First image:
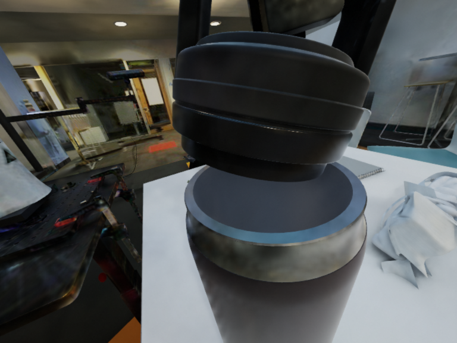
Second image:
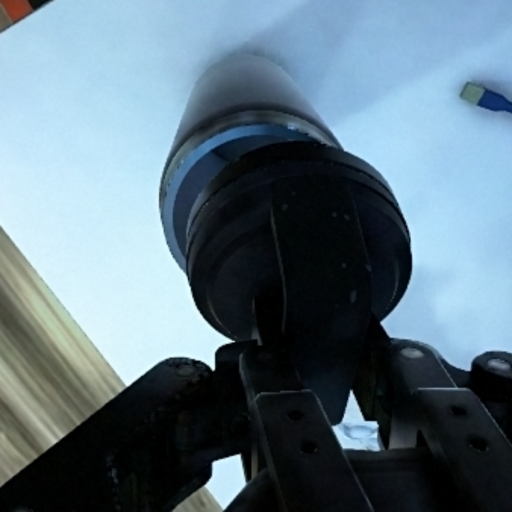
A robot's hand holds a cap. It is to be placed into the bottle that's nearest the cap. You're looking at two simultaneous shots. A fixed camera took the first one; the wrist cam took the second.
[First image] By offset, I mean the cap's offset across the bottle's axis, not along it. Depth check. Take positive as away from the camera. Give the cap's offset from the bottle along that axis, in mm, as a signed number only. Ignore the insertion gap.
+10
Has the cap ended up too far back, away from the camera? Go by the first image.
Yes
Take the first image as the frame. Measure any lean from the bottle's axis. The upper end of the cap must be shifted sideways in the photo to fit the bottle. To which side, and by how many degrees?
Left, 16°
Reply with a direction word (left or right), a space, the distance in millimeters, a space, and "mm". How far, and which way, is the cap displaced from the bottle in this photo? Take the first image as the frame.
left 6 mm
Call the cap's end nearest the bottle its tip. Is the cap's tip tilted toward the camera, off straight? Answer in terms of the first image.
Yes.
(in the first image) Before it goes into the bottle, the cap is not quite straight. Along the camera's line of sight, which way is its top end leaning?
Away from the camera
